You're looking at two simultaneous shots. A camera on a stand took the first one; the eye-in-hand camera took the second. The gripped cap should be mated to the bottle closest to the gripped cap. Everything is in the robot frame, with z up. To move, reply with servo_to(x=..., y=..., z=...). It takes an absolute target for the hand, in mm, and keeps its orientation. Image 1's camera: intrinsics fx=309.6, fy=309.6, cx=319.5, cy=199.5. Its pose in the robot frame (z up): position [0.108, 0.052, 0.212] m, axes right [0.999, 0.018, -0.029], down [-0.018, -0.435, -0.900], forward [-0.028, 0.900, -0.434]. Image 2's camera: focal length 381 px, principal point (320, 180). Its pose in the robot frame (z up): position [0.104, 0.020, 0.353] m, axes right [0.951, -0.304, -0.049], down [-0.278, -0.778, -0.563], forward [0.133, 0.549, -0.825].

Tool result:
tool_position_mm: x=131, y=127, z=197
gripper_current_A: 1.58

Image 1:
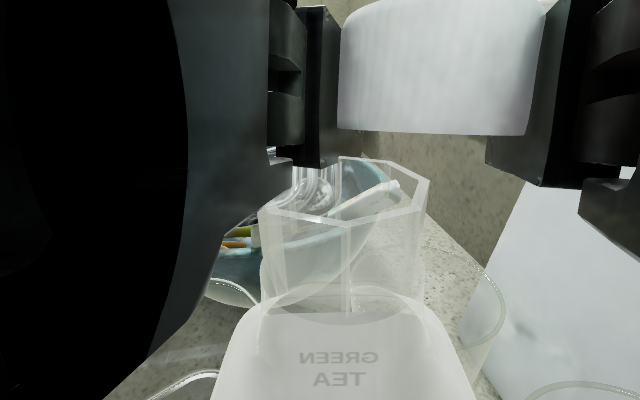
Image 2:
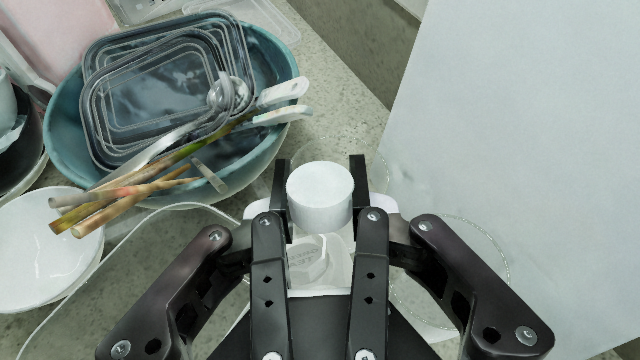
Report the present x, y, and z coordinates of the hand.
x=131, y=127, z=197
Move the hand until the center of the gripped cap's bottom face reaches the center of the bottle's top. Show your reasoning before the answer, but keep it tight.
Now at x=131, y=127, z=197
Move by x=-15, y=-13, z=-4
x: 131 - 15 = 116
y: 127 - 13 = 114
z: 197 - 4 = 193
Final answer: servo_to(x=116, y=114, z=193)
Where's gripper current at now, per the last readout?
1.58 A
